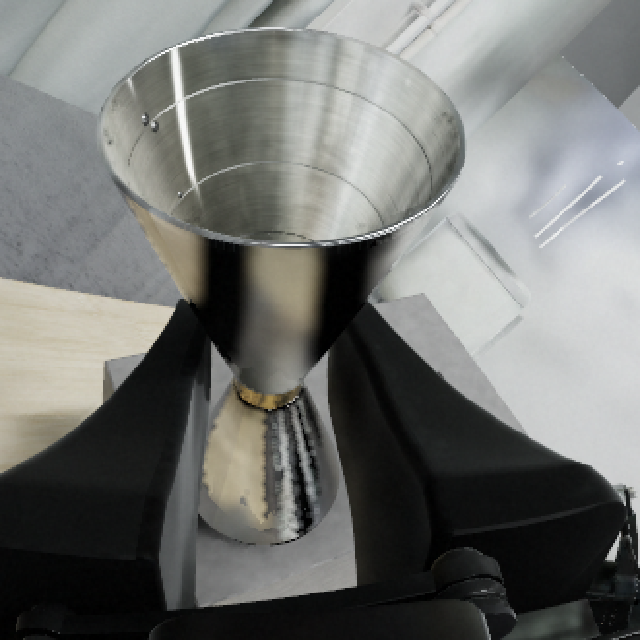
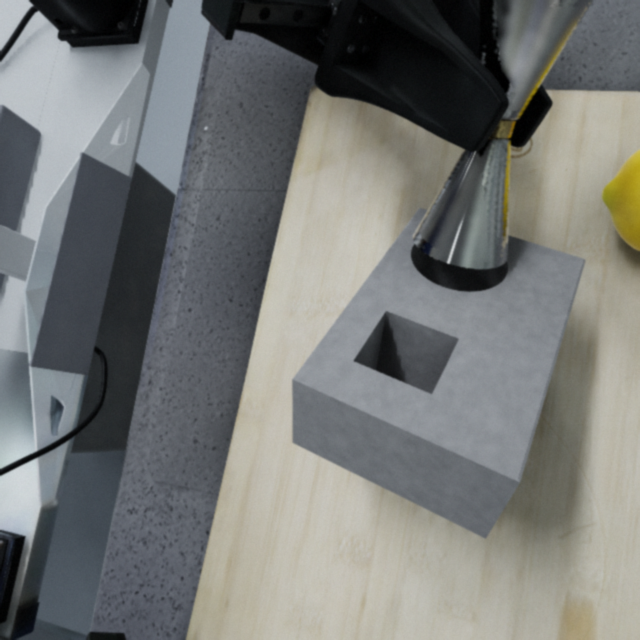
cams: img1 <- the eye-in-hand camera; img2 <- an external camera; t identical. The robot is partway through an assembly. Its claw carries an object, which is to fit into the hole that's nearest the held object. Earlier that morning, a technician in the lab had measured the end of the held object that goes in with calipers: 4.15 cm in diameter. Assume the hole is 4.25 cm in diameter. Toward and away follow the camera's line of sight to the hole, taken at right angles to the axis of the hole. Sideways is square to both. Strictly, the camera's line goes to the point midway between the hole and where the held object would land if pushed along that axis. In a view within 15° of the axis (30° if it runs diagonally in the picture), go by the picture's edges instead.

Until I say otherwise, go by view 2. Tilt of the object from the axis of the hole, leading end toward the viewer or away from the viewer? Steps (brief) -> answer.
Leading end at (459, 246)
50 mm back along its center line: (494, 129)
If it were straight, that would be at (489, 138)
The difference has a component of 12.6 px away from the viewer
At about 1.17 px/mm, that's 12.6 / 1.17 = 10.8 mm
Its rear end leans asin(10.8 / 50) = 12° that way, so its leading end points toward the viewer
So: Toward
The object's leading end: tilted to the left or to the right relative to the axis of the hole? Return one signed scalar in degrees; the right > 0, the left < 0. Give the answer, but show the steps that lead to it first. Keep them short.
Leading end at (459, 246)
50 mm back along its center line: (494, 129)
If it were straight, that would be at (489, 138)
The difference has a component of 3.0 px to the right
At about 2.71 px/mm, that's 3.0 / 2.71 = 1.1 mm
Its rear end leans asin(1.1 / 50) = 1° that way, so its leading end points to the left
So: -1
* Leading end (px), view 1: (262, 471)
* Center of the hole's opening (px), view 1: (259, 475)
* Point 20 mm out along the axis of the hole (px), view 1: (276, 439)
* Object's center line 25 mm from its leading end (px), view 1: (265, 430)
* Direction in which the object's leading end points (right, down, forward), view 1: [0.02, 0.67, 0.74]
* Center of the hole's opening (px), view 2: (459, 259)
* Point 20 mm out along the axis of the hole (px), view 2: (469, 221)
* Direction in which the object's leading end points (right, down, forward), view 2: [-0.13, 0.83, 0.55]
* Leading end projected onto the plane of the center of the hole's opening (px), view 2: (456, 256)
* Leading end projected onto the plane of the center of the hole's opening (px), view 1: (258, 481)
